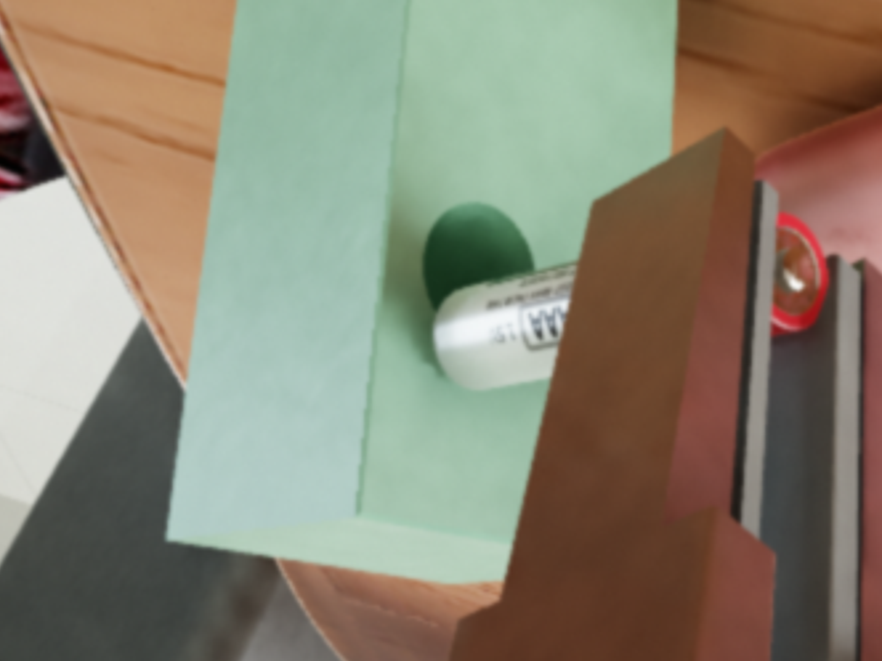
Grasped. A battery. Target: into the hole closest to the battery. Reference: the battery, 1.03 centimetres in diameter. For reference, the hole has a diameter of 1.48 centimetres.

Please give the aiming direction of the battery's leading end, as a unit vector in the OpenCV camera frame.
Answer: [-0.66, 0.24, 0.71]
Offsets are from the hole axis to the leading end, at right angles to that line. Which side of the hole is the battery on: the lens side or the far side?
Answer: the lens side
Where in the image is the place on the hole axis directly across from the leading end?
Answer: [488, 271]
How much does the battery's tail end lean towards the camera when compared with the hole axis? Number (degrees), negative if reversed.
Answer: 0
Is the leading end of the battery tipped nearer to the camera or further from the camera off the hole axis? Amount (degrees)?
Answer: 0 degrees
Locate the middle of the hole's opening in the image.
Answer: [480, 273]
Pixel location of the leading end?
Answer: [471, 339]
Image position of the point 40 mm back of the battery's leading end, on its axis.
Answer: [761, 276]
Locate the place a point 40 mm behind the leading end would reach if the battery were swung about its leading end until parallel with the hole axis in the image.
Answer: [759, 277]
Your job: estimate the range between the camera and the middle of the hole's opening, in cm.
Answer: 20.7 cm
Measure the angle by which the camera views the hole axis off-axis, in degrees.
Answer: 40 degrees
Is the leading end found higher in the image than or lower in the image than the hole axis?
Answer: lower
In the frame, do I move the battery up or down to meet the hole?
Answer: up
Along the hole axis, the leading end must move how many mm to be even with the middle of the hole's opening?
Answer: 1.3 mm
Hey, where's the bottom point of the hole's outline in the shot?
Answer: [496, 344]
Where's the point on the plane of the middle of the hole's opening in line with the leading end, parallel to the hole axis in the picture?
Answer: [463, 340]
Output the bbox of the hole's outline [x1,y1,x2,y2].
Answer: [422, 202, 536, 345]
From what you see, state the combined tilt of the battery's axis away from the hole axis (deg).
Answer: 0 degrees
